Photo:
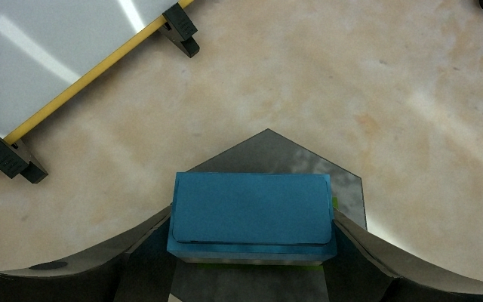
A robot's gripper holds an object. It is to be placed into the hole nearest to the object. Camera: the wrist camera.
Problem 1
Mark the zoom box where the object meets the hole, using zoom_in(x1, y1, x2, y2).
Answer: zoom_in(100, 22, 380, 302)
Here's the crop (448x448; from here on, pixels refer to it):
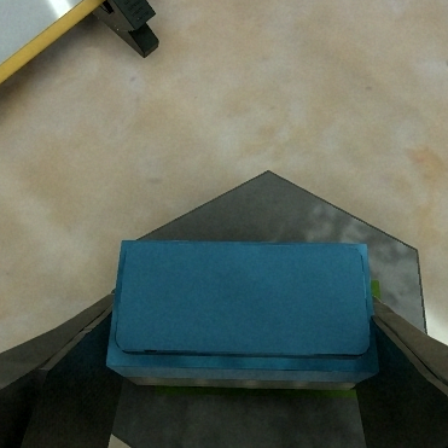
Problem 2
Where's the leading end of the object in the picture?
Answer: (242, 334)
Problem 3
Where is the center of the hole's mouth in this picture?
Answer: (270, 335)
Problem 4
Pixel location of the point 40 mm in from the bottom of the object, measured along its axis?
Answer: (242, 299)
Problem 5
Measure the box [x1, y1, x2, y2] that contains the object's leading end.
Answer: [136, 283, 348, 390]
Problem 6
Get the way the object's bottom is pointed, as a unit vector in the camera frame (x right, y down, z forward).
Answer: [0.03, 0.44, 0.90]
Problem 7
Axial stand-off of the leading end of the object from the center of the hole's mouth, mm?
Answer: Unclear when looking along the axis: about 0 to 8 mm. A look from the side would help.
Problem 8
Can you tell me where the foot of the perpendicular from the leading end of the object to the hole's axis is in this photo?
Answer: (271, 334)
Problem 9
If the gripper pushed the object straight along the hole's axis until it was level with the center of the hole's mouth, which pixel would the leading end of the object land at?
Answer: (242, 335)
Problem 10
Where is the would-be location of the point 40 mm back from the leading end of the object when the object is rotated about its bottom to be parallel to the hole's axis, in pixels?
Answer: (243, 319)
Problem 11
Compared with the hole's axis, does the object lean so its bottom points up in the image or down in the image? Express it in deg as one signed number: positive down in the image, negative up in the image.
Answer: 7
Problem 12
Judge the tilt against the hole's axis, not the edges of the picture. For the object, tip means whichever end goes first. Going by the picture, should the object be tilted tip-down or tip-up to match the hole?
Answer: tip-up
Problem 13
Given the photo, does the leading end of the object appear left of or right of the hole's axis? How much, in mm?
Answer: left, 9 mm
